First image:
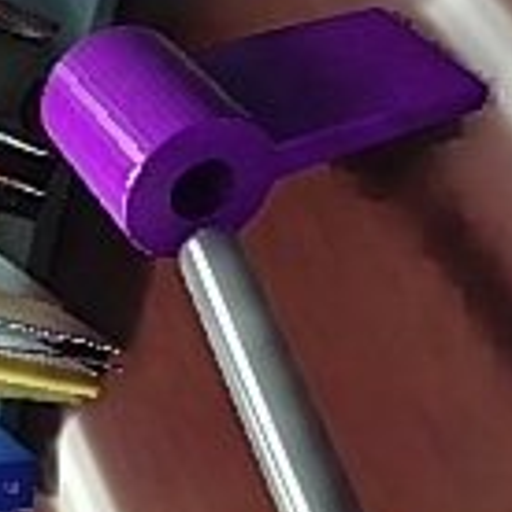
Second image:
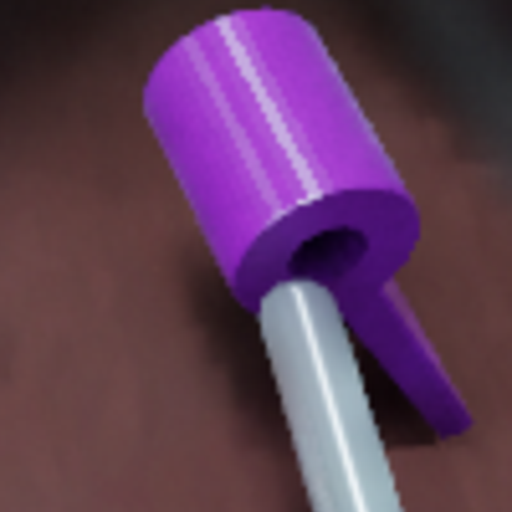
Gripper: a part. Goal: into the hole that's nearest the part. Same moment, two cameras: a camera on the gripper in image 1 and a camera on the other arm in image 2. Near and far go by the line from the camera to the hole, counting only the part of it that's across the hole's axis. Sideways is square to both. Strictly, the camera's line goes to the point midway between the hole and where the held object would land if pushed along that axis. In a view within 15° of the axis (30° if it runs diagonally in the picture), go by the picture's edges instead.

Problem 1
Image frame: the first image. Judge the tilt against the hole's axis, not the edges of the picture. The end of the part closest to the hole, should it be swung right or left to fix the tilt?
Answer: It should be swung left.

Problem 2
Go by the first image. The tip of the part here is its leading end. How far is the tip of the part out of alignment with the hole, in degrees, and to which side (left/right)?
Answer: 13 degrees, right

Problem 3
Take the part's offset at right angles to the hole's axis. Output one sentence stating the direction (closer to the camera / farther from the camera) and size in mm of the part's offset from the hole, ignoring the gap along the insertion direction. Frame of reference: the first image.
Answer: The part is 4.6 mm farther from the camera.

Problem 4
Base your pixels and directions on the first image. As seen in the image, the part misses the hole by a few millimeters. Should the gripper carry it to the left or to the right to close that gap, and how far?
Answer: To the right, 4.6 mm
